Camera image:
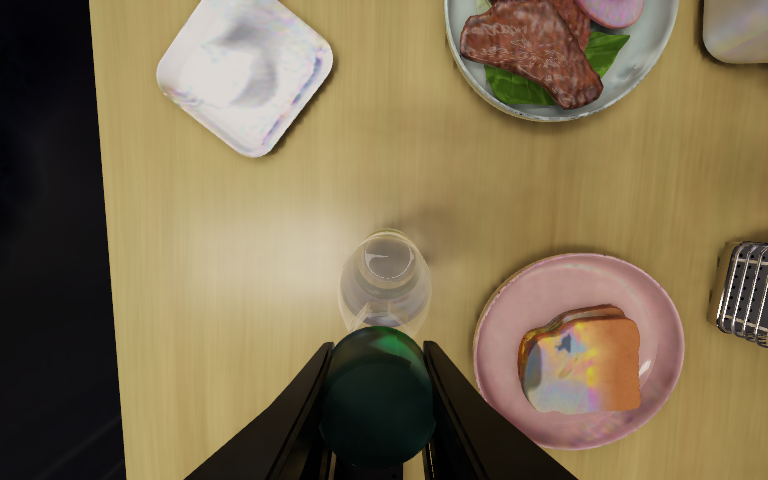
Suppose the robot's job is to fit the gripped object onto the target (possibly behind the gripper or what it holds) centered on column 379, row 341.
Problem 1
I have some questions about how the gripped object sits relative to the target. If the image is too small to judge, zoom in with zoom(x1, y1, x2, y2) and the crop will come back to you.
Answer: zoom(290, 240, 490, 440)
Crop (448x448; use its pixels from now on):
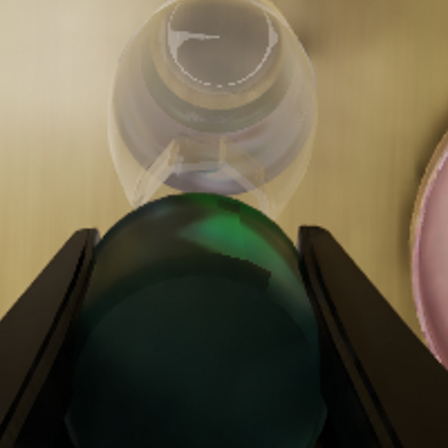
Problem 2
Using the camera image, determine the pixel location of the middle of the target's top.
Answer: (201, 227)
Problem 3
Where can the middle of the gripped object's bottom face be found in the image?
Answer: (194, 307)
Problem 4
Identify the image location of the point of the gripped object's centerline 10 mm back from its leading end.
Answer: (196, 350)
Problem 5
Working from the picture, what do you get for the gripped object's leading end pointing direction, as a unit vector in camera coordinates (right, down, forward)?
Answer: [-0.04, -0.07, 1.00]
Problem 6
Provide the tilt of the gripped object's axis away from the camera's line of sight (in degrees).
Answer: 28
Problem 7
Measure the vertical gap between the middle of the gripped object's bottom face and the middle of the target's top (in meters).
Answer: 0.0247
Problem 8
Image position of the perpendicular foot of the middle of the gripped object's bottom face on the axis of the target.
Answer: (194, 307)
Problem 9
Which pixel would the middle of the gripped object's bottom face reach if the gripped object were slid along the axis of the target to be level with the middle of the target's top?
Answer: (202, 227)
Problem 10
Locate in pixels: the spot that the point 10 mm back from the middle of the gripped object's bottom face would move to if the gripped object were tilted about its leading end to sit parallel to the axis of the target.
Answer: (190, 352)
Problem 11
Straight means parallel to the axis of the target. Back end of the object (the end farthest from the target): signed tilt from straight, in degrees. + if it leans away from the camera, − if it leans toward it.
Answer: -2°
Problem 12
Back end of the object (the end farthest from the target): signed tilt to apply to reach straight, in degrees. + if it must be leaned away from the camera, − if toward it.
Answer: 2°
